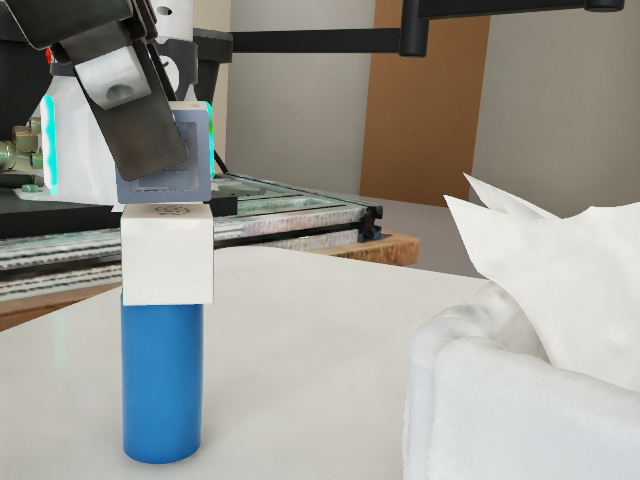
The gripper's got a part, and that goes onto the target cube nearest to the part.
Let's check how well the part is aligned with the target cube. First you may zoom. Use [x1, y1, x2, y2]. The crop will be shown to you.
[90, 130, 260, 300]
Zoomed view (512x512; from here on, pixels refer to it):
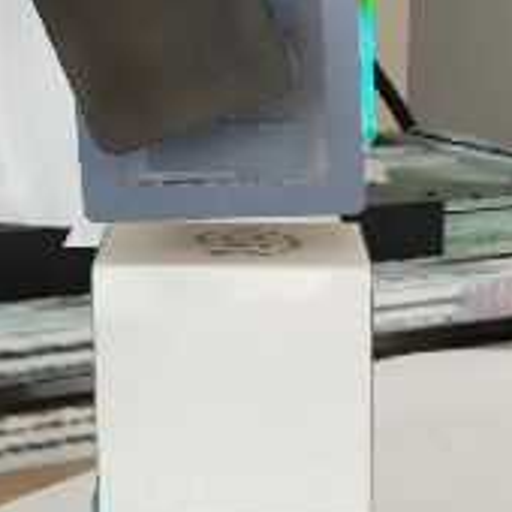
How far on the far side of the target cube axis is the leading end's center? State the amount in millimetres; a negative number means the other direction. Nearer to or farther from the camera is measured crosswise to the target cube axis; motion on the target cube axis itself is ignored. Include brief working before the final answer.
Leading end at [230, 188], target cube at [235, 240]
Gap along the axis ≈ 5.6 mm
Pushed straight on, it lands at [230, 235]
Its miss has a component of 5.0 px further from the camera
Scale that way ≈ 1.54 px/mm
Offset = 5.0 / 1.54 = 3.2 mm
Answer: 3.2
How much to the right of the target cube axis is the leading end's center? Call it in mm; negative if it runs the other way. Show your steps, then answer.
Leading end at [230, 188], target cube at [235, 240]
Gap along the axis ≈ 5.6 mm
Pushed straight on, it lands at [230, 235]
Its miss has a component of 4.9 px to the left
Scale that way ≈ 8.8 px/mm
Offset = 4.9 / 8.8 = 0.6 mm
Answer: -0.6
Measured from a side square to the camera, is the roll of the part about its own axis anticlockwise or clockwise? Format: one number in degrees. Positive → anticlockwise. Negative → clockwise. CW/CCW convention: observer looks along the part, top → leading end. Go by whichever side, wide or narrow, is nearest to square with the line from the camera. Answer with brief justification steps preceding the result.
Across its leading end, its midline runs from [96, 192] to [361, 184]
Square to the camera, that would run from [96, 193] to [360, 183]
So it's rolled about 2° clockwise
Answer: -2
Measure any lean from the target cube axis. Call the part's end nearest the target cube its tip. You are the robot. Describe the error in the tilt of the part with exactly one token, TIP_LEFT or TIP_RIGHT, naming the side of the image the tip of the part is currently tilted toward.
TIP_RIGHT
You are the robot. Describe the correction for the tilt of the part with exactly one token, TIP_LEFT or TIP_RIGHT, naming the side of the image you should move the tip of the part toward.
TIP_LEFT
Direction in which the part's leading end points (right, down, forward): [-0.02, 0.96, 0.29]
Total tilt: 5 deg
